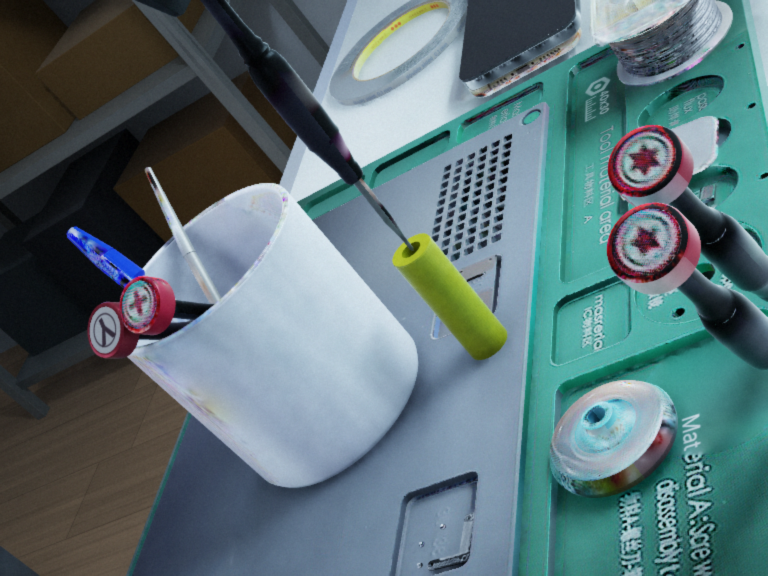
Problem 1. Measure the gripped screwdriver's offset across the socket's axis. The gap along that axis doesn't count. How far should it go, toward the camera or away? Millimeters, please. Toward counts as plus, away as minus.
-4.8 mm
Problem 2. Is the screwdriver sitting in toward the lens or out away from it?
in
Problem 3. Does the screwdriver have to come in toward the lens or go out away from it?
out
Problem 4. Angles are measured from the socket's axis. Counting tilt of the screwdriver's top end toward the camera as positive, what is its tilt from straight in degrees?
-2°
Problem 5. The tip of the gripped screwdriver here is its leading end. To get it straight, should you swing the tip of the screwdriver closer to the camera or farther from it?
farther
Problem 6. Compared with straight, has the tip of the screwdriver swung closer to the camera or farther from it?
closer
